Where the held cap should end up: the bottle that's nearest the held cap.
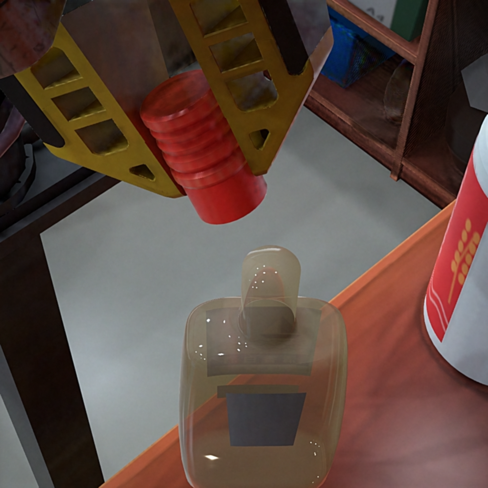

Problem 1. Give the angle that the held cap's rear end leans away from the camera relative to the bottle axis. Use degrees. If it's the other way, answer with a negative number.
15
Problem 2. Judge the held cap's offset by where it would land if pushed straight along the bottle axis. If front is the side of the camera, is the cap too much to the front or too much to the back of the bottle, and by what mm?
Too much to the front, 4.1 mm.
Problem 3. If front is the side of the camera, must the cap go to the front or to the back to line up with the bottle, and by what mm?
To the back, 4.1 mm.
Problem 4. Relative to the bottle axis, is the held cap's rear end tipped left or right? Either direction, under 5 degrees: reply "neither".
Left
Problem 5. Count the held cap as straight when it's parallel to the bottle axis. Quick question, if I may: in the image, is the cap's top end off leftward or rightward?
It is off 25° leftward.
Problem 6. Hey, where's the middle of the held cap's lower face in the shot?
x=233, y=200
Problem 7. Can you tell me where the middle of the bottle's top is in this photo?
x=271, y=268
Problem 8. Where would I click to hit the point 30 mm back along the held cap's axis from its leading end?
x=188, y=113
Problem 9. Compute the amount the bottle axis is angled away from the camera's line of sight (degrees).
35 degrees
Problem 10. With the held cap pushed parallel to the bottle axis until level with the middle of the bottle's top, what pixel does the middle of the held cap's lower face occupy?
x=231, y=277
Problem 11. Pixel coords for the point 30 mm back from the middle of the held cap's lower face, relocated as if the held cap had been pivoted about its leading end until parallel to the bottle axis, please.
x=234, y=125
